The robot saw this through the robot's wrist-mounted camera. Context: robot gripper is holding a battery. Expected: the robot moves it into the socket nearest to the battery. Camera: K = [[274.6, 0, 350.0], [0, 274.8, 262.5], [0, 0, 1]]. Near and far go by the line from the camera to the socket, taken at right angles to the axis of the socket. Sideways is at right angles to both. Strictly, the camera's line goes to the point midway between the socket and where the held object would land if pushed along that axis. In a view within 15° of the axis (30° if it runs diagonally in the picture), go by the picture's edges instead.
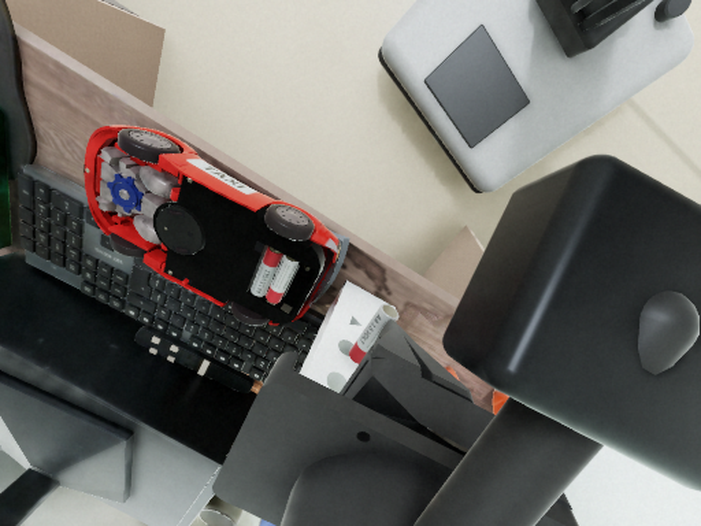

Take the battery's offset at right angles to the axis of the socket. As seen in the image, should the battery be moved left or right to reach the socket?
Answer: Left

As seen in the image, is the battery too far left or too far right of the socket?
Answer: Too far right

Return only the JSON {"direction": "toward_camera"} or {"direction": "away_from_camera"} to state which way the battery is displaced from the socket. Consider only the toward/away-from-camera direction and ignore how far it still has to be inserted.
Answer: {"direction": "toward_camera"}
